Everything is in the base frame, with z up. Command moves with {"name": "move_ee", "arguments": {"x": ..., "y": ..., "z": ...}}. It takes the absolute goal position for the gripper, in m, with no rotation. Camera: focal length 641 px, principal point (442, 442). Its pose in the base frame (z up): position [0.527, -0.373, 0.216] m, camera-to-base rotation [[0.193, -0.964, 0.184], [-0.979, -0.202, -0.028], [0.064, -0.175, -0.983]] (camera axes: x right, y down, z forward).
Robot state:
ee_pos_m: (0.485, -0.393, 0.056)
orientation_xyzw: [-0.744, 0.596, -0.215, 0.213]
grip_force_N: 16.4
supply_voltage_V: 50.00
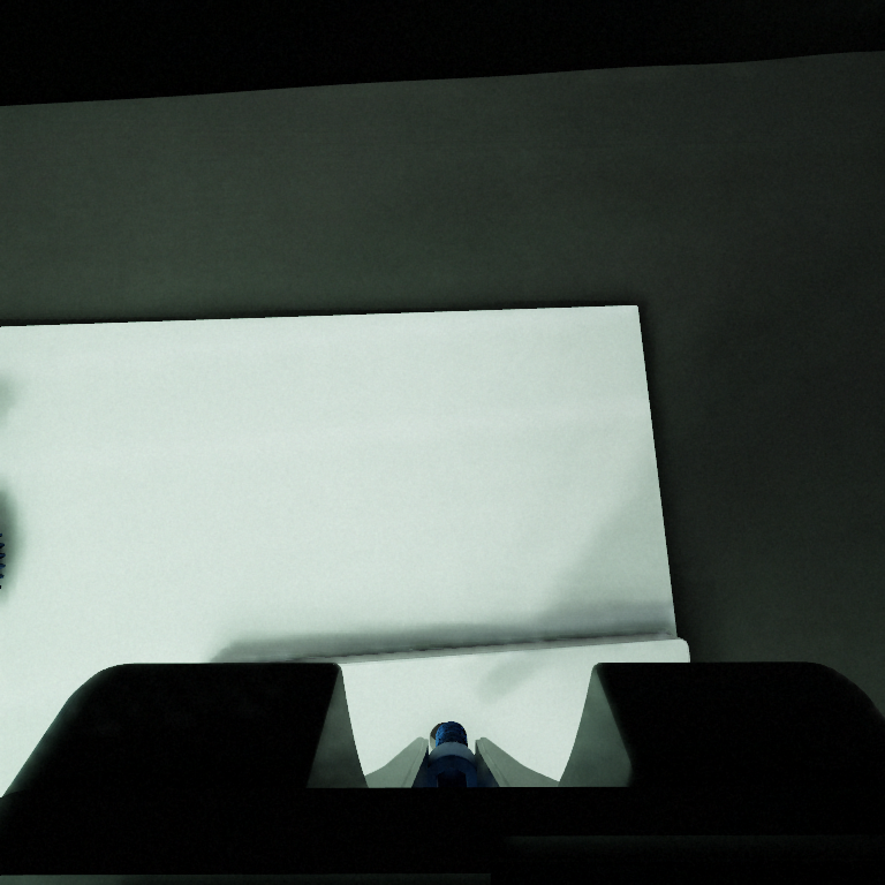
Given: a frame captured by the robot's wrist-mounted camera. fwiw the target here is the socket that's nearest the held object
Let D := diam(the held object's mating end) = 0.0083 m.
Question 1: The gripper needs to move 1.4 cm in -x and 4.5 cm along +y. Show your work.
Now at (0.485, -0.393, 0.056)
Move by (-0.014, 0.045, 0.000)
x: 0.485 - 0.014 = 0.471
y: -0.393 + 0.045 = -0.348
z: 0.056 + 0.000 = 0.056
So: {"name": "move_ee", "arguments": {"x": 0.471, "y": -0.348, "z": 0.056}}
